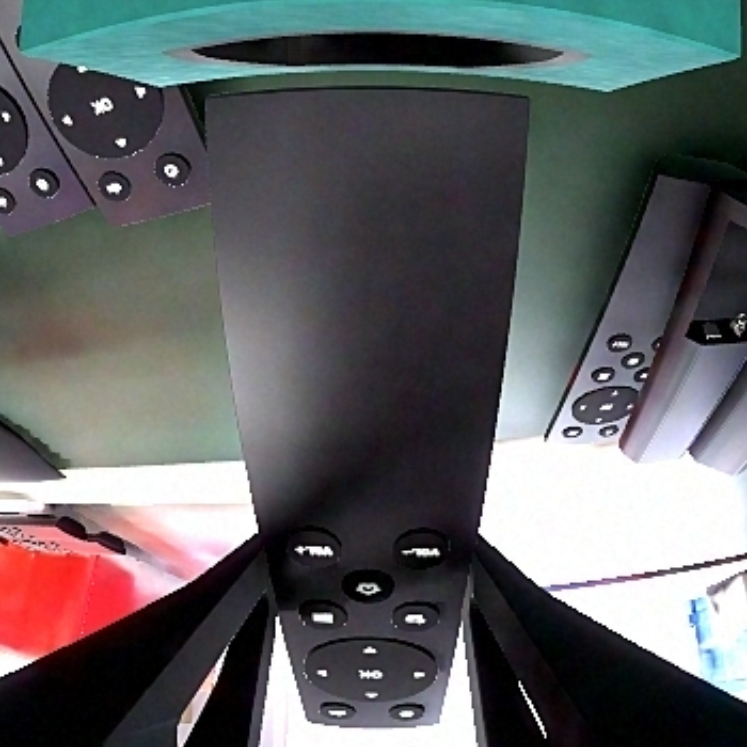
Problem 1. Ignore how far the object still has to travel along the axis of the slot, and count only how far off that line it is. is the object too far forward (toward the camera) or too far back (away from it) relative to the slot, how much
too far back, 2.7 mm
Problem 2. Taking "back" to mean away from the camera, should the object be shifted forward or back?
forward
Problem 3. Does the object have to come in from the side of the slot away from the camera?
Yes
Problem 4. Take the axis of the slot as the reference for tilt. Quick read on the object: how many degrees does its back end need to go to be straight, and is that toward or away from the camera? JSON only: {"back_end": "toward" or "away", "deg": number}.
{"back_end": "toward", "deg": 5.4}
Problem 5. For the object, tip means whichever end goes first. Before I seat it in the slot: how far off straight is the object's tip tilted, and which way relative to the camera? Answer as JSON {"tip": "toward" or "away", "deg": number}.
{"tip": "toward", "deg": 5.4}
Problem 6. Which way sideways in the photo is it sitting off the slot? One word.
left
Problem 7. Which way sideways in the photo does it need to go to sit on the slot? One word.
right
